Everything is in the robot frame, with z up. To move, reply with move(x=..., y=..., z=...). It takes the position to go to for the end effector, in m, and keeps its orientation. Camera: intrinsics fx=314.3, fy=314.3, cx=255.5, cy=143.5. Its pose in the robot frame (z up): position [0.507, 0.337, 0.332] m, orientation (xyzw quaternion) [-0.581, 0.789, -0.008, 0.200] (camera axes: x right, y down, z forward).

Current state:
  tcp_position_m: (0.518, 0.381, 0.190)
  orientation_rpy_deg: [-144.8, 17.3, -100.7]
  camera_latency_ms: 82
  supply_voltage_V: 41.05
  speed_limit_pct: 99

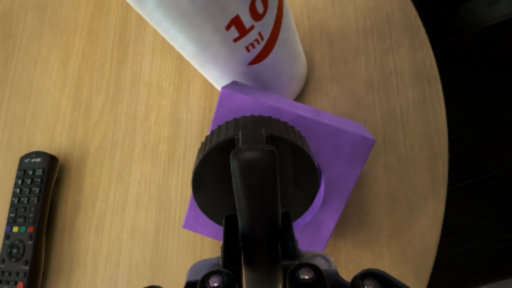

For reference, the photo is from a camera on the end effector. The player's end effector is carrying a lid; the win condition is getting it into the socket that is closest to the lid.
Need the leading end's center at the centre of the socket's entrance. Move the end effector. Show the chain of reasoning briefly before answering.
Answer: Now at (0.518, 0.381, 0.190)
Move by (-0.009, 0.001, -0.029)
x: 0.518 - 0.009 = 0.509
y: 0.381 + 0.001 = 0.382
z: 0.190 - 0.029 = 0.161
=> move(x=0.509, y=0.382, z=0.161)
